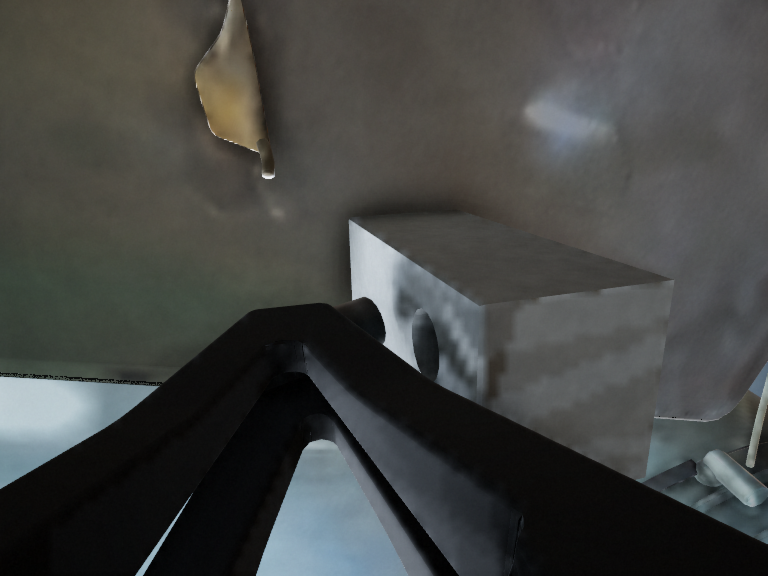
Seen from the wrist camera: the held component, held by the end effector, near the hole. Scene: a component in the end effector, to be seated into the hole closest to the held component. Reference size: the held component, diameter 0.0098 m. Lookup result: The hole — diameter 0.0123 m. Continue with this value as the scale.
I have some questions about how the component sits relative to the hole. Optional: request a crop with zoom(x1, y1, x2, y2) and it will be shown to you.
zoom(300, 220, 520, 440)
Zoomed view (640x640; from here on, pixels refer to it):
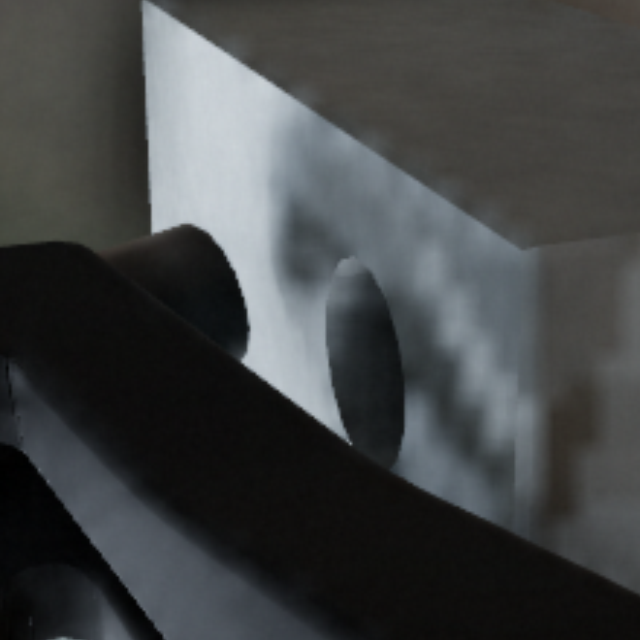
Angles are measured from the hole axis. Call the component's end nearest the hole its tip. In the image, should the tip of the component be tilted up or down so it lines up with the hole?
down
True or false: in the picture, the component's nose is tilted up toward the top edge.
True
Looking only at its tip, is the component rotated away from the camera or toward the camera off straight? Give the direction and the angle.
Away from the camera, 9°
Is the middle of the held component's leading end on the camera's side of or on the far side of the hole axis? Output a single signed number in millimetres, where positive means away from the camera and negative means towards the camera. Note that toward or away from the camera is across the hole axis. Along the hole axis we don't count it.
12.4
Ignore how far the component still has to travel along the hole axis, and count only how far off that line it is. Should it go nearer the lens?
Yes
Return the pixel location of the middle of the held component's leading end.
(214, 293)
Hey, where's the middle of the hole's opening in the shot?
(362, 365)
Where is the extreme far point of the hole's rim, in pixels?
(328, 366)
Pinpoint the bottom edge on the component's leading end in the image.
(239, 367)
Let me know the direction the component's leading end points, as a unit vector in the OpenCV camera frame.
[0.86, -0.28, 0.43]
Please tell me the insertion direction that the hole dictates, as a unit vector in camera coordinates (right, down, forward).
[0.96, -0.11, 0.27]
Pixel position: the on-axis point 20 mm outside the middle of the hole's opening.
(13, 417)
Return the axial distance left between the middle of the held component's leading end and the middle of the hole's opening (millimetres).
4.9
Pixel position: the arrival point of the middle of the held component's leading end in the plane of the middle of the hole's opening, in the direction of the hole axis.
(287, 284)
